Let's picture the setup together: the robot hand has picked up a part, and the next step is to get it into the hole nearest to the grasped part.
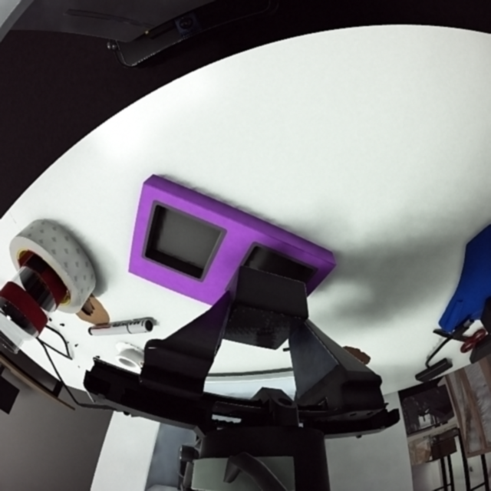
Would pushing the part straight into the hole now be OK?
No. Swing the part's rear end 4 degrees toward the camera, pivoting on its leading end. Turn it 6 degrees clockwise, as seen from its rear end. Move the part 6 mm right and 2 mm away from the camera. Then push it straight in.
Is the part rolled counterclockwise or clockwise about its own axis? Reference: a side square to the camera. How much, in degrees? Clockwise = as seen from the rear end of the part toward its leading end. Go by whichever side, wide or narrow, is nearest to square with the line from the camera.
clockwise, 19 degrees
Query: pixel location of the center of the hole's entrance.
(269, 280)
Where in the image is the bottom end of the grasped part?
(261, 294)
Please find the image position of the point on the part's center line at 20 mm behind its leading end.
(260, 317)
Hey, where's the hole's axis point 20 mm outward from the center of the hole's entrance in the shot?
(269, 299)
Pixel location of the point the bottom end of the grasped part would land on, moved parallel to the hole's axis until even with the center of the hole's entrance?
(261, 278)
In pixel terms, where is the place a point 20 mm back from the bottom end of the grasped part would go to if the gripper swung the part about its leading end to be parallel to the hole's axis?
(260, 316)
